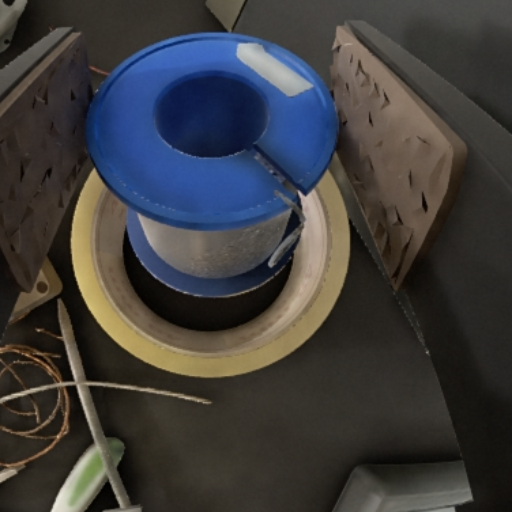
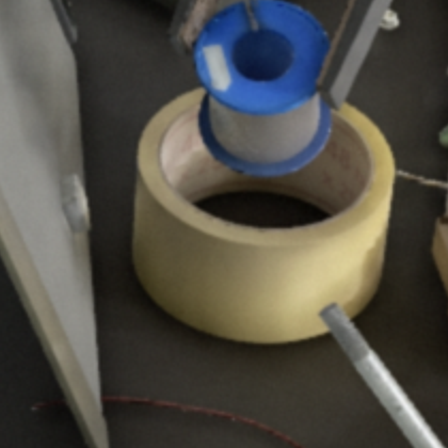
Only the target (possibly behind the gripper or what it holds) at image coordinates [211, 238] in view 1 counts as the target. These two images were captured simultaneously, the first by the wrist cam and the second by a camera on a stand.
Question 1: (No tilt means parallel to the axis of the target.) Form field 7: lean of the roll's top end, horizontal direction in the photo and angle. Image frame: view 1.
Left, 2°
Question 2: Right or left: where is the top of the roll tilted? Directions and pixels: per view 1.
left
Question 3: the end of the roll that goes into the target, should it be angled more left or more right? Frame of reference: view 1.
left
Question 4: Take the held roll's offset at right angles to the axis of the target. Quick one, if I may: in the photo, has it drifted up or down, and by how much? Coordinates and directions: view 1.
Up, 5.1 mm
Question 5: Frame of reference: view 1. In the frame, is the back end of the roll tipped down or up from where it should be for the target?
up
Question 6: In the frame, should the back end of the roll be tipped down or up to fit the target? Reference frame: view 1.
down
